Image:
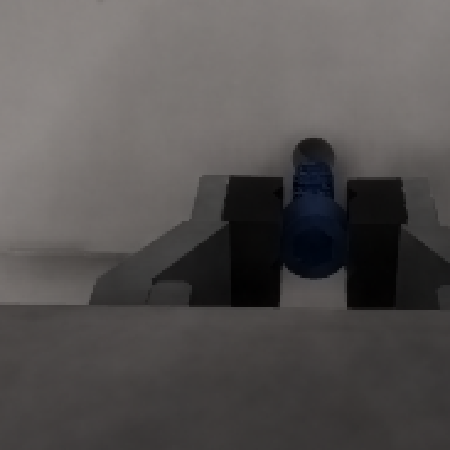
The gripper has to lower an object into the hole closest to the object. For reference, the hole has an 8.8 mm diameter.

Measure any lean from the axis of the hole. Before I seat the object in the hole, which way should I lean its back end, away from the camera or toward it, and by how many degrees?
Toward the camera, by 7 degrees.
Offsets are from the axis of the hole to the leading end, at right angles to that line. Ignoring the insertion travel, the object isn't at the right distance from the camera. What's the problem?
It's too far from the camera.
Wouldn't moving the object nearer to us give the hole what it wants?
Yes
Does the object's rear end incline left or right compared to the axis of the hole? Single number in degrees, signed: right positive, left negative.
+4
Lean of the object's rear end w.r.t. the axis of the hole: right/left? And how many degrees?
4 deg right
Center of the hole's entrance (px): (313, 158)
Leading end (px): (313, 177)
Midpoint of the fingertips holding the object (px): (314, 205)
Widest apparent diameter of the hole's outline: 43 px
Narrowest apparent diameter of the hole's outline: 41 px
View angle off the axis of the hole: 16 deg
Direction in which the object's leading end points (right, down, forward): [-0.02, -0.31, 0.95]
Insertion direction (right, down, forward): [0.03, -0.18, 0.98]
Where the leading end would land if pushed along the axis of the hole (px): (315, 168)
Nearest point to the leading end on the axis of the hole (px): (312, 167)
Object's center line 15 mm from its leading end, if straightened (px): (309, 202)
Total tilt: 8 deg
